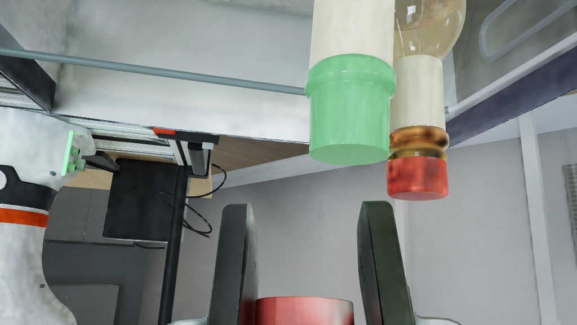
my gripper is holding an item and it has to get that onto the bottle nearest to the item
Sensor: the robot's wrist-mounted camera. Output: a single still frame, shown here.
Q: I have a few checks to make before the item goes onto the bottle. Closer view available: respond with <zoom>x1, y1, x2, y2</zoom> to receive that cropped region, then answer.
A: <zoom>200, 75, 450, 325</zoom>
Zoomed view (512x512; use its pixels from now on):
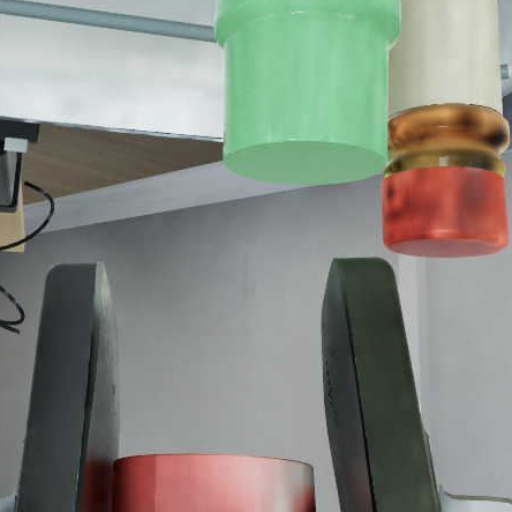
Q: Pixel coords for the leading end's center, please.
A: x=212, y=464
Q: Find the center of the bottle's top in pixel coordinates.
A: x=303, y=165
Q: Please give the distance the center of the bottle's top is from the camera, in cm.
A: 10.2 cm
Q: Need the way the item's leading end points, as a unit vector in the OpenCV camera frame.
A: [0.03, -0.90, 0.43]
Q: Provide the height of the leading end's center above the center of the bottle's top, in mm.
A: 38 mm
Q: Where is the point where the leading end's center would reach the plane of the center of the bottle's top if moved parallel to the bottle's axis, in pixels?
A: x=223, y=168
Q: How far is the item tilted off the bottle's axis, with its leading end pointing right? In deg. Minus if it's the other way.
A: -2.1
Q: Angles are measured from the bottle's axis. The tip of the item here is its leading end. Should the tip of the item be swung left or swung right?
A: It should be swung right.
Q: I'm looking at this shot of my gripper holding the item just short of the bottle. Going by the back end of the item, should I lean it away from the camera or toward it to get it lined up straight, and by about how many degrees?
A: Away from the camera, 11.1°
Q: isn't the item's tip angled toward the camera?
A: no
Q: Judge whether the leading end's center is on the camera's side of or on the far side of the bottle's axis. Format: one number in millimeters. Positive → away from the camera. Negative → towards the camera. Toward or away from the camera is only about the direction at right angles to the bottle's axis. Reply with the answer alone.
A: 2
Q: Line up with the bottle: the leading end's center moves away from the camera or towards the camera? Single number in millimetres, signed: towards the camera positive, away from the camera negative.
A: 2
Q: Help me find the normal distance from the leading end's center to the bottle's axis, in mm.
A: 11 mm
